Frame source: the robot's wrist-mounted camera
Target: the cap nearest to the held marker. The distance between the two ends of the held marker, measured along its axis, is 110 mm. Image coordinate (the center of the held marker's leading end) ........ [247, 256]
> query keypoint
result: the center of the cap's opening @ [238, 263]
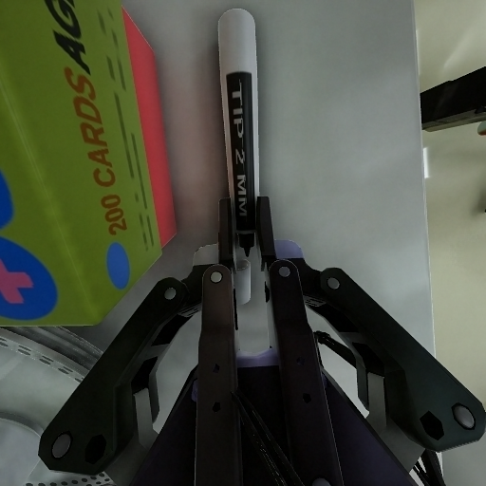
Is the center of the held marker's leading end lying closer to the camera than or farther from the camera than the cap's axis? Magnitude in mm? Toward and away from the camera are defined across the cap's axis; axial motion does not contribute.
2 mm farther
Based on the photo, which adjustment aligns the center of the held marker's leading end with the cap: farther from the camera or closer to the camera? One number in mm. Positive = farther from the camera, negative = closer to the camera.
-2
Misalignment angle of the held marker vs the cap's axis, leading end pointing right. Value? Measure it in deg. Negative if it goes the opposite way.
1
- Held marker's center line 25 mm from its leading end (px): [245, 219]
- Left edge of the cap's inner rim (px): [228, 264]
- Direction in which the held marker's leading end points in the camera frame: [0.05, 0.93, 0.37]
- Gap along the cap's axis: 4 mm
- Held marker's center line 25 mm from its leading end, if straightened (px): [246, 219]
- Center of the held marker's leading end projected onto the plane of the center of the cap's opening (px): [247, 262]
